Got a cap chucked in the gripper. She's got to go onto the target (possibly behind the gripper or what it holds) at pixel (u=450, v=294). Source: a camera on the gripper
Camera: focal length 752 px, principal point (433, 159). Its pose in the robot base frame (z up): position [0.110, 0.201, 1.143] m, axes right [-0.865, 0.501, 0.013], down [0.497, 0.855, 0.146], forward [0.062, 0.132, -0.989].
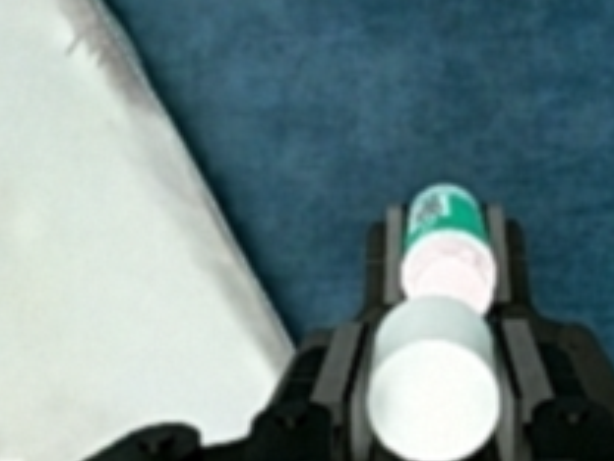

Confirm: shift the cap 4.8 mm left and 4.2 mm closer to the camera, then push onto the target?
Not yet. That move goes the wrong way. Shift the cap 4.8 mm right and 4.2 mm closer to the camera. Then push it straight on.
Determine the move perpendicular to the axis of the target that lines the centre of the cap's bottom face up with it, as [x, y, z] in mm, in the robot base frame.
[-6.2, -1.7, 0.0]
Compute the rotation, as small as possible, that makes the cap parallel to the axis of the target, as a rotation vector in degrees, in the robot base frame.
[1, -2, 0]
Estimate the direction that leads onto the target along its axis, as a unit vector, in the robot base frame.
[0.00, 0.00, -1.00]
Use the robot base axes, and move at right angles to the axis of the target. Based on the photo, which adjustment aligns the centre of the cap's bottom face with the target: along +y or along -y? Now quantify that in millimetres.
1.7 mm -y
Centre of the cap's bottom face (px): (433, 350)
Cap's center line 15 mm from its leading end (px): (433, 382)
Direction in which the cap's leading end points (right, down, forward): [0.00, -0.17, 0.98]
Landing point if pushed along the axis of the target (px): (432, 312)
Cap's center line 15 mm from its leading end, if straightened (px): (434, 380)
